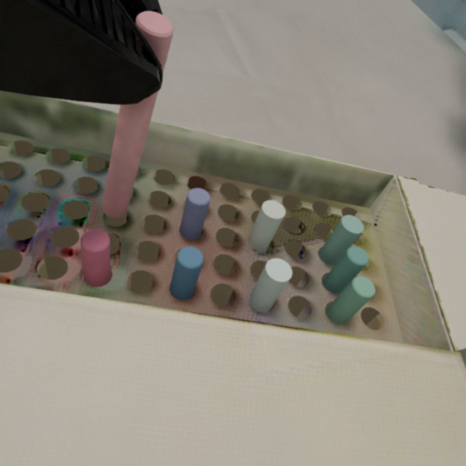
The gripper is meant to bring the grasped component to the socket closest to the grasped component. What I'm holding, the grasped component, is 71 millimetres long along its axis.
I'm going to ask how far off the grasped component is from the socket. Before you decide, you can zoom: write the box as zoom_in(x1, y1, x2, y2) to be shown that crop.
zoom_in(50, 110, 190, 250)
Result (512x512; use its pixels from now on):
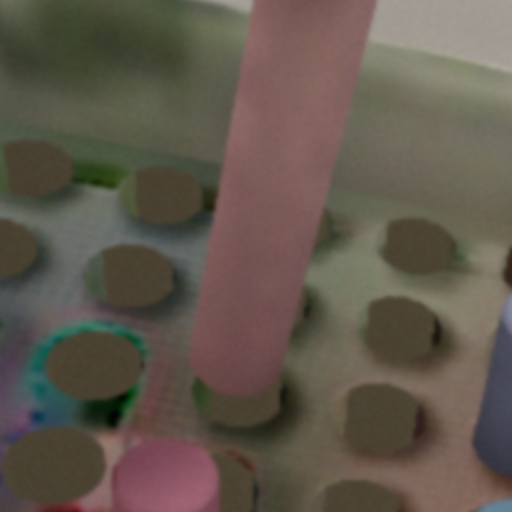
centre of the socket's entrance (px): [239, 391]
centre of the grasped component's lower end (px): [236, 357]
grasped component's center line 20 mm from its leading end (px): [264, 228]
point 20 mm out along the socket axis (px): [242, 243]
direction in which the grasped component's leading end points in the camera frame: [-0.36, 0.49, 0.79]
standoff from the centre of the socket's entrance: 4.8 mm
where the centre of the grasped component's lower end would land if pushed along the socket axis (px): [235, 390]
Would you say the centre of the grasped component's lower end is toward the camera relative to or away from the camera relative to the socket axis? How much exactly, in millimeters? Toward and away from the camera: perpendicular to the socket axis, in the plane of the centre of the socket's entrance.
0.2 mm away
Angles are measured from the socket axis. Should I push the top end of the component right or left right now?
Left
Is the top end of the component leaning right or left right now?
Right
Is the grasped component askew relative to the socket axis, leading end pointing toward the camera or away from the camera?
away
